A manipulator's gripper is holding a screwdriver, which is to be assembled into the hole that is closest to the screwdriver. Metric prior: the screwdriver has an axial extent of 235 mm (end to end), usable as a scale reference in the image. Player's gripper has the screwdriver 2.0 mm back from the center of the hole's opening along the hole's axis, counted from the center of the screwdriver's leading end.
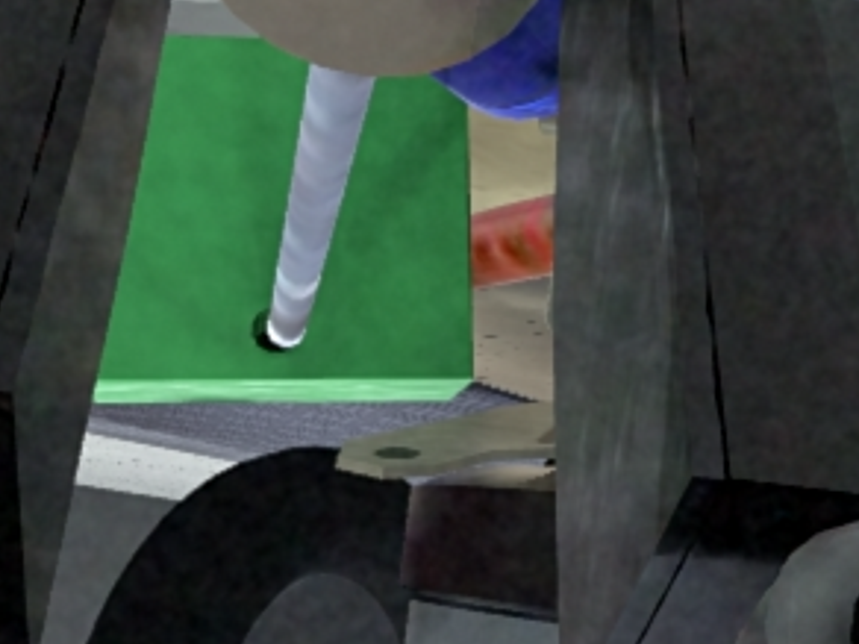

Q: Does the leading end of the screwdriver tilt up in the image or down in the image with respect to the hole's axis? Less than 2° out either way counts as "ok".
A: down

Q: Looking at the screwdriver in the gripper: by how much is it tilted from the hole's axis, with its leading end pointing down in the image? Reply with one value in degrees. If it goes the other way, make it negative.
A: 3

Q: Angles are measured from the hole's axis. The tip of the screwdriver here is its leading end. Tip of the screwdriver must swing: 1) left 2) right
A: 2

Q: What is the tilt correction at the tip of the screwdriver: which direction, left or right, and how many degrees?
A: Right, 3°
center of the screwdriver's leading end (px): (286, 329)
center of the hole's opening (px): (275, 330)
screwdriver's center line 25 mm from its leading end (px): (298, 293)
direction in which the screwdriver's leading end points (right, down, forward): [-0.15, 0.21, 0.97]
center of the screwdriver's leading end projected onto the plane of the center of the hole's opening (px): (286, 331)
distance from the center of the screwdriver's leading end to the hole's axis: 1.6 mm
